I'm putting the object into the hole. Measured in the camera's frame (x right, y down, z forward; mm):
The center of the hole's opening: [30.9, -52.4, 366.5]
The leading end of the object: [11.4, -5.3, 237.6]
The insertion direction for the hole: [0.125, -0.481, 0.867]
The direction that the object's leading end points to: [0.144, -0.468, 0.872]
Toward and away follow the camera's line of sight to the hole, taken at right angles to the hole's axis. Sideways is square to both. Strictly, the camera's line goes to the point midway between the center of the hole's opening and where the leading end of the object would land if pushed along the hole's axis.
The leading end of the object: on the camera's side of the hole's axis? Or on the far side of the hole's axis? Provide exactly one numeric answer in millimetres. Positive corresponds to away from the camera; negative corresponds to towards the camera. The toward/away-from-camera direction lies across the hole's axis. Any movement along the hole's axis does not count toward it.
-21
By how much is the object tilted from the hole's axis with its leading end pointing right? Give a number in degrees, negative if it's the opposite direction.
+1
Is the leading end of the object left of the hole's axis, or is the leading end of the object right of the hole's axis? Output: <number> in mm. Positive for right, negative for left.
-5
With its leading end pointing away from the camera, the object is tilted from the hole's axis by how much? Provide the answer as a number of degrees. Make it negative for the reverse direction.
+1
